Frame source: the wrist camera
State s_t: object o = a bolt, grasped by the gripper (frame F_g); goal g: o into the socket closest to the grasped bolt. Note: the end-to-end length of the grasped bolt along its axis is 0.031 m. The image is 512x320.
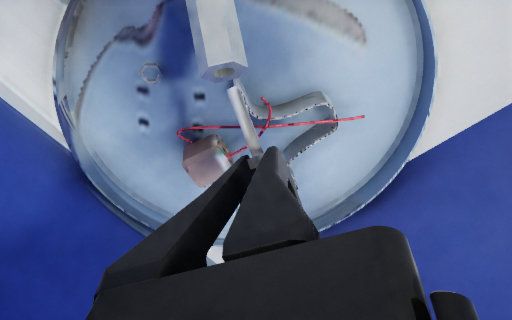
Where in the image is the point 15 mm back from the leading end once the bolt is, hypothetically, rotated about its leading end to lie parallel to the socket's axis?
(240, 125)

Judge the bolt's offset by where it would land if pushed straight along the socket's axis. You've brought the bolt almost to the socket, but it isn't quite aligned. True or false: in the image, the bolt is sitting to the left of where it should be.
False

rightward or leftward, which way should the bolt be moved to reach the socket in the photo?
leftward

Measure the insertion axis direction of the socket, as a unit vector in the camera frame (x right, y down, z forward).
[-0.20, -0.96, 0.21]

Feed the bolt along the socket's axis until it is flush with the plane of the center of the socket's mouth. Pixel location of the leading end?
(229, 71)

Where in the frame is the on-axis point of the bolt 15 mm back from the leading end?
(246, 125)

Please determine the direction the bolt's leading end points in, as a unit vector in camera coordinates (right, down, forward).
[-0.36, -0.93, -0.02]

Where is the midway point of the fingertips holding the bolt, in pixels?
(265, 163)

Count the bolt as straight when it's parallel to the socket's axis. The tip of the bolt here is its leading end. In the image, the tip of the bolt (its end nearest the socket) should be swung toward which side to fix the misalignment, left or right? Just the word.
right

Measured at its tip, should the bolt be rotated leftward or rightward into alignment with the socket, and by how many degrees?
Rightward, 9°

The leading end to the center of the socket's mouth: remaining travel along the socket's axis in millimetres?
7 mm

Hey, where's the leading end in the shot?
(232, 88)

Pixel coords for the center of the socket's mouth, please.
(224, 72)

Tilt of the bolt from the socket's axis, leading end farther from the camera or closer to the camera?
Closer

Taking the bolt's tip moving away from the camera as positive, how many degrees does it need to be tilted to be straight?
13°
